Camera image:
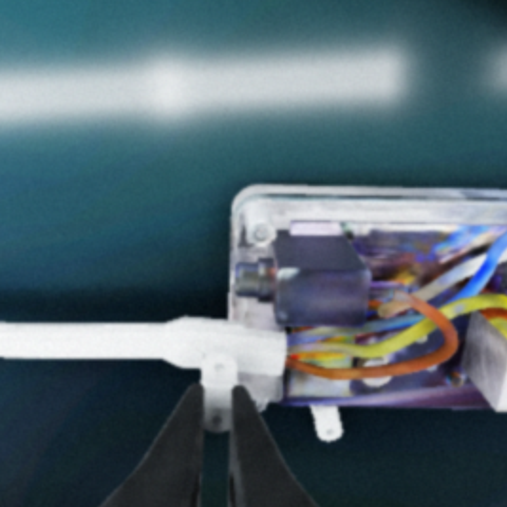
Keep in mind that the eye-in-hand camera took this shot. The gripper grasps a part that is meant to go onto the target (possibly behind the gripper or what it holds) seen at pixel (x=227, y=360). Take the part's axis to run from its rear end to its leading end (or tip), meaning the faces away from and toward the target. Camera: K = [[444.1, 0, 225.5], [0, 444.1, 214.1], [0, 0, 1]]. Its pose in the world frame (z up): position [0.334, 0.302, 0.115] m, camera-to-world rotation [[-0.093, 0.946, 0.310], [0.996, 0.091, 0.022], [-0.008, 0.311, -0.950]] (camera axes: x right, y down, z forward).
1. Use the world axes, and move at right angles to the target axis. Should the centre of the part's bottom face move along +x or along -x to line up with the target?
-x

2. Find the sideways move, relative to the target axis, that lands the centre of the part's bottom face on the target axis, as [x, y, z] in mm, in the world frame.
[-3.6, 1.6, 0.0]

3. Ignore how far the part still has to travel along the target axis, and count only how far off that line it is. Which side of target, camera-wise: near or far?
Far.

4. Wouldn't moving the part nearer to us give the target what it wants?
Yes

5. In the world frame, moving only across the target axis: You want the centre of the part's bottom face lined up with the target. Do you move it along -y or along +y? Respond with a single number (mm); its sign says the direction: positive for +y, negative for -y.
2

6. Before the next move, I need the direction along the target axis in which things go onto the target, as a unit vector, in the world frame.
[0.00, 0.00, -1.00]

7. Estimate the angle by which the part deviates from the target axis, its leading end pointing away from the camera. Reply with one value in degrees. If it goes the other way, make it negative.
1.1

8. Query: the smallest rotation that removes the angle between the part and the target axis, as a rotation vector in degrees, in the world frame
[0, 1, 0]

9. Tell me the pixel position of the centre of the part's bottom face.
(218,385)

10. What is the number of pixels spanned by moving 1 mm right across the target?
4.2

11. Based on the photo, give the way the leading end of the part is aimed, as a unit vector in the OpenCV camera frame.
[0.01, -0.29, 0.96]

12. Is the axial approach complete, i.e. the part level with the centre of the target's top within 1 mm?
no

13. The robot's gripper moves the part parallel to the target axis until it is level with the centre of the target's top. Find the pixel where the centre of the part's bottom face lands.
(219,372)
